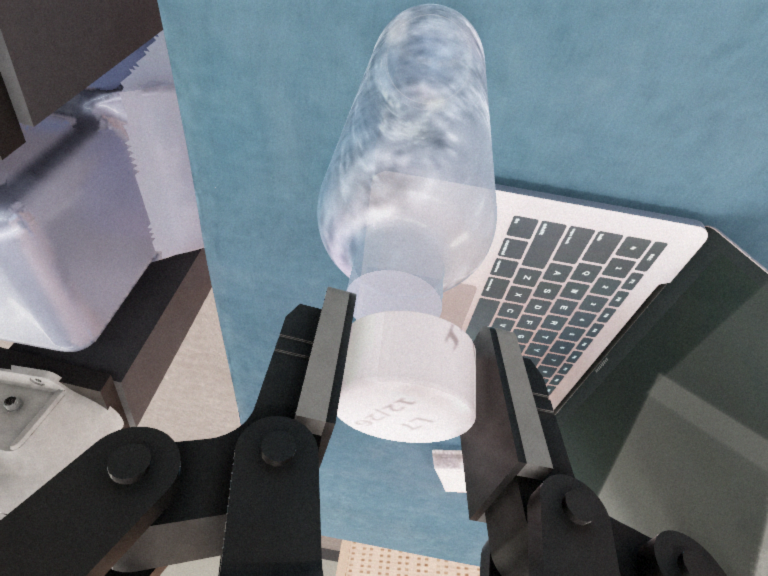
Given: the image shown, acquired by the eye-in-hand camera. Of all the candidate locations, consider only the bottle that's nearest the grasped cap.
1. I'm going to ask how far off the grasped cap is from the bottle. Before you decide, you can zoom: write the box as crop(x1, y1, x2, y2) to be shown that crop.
crop(320, 280, 540, 500)
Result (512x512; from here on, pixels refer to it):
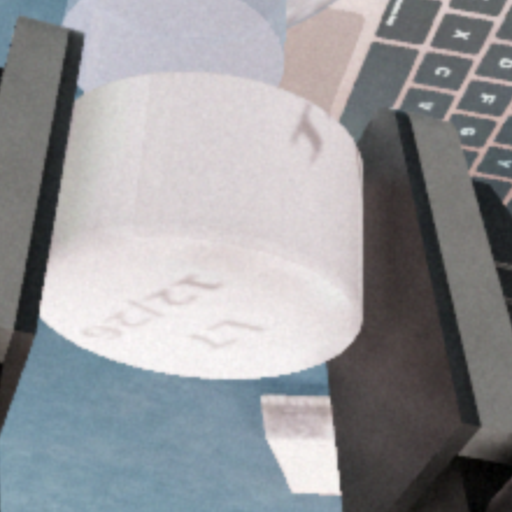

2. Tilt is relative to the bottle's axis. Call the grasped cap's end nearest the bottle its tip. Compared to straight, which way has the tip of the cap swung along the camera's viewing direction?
Toward the camera

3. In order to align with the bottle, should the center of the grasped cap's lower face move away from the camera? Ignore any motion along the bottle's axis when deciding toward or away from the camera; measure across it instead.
yes

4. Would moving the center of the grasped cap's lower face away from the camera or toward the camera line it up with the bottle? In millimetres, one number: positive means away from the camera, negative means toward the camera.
+1.9

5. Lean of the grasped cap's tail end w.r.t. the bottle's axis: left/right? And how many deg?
1° right

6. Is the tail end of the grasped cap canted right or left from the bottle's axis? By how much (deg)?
1° right
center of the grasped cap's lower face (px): (204, 161)
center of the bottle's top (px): (170, 57)
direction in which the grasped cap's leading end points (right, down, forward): [0.12, -0.78, 0.62]
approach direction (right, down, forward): [0.14, -0.73, 0.67]
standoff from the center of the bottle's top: 15.0 mm
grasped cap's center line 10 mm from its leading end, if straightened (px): (194, 245)
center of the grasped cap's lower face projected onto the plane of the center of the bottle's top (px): (217, 53)
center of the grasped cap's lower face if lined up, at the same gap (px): (152, 164)
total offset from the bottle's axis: 5.7 mm
